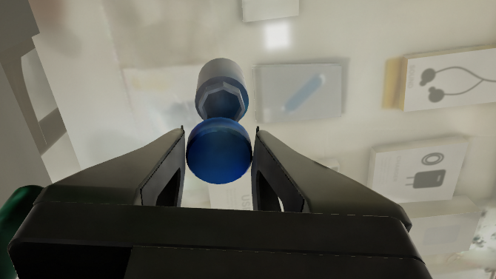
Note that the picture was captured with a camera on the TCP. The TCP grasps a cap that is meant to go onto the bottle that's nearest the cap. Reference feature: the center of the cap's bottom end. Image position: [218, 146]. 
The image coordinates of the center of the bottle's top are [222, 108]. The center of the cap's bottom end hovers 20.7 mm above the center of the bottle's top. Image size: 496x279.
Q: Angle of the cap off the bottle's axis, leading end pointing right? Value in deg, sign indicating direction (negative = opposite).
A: 0
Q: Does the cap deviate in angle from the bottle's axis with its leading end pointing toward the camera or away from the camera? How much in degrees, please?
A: Toward, 1°
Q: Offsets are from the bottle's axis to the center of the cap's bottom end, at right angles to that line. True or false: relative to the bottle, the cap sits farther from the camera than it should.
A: True
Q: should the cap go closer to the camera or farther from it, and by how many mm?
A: closer to the camera, 7.7 mm
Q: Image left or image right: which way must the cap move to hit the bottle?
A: Image right
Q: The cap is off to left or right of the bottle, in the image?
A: Left
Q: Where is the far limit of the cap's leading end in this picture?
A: [219, 172]
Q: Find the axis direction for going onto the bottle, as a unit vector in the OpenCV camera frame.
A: [0.01, -0.49, 0.87]
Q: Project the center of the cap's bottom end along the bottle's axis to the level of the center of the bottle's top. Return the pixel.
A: [218, 124]
